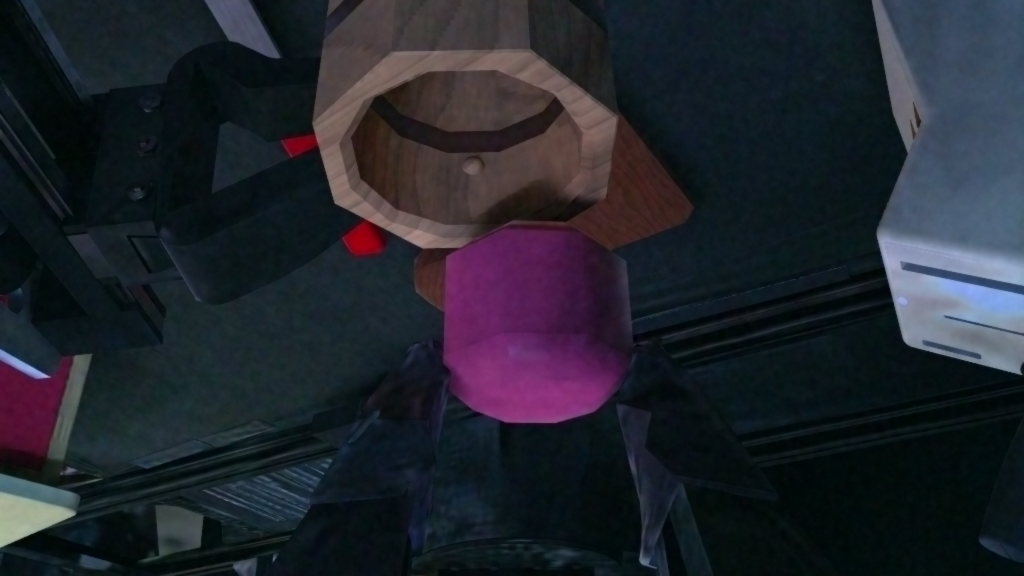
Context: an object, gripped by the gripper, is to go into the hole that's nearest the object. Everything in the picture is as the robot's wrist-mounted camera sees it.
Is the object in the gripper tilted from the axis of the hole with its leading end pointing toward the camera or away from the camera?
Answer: Toward
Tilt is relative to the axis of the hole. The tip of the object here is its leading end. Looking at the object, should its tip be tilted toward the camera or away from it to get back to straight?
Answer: away
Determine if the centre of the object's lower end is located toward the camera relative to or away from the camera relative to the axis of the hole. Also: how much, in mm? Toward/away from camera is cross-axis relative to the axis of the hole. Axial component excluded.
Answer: Away, 15.7 mm
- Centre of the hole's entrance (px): (469,161)
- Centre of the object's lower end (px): (532,251)
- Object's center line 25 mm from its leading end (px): (536,401)
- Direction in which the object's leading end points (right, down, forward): [-0.01, -0.88, 0.47]
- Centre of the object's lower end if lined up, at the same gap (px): (469,189)
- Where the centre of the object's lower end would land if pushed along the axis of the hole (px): (531,225)
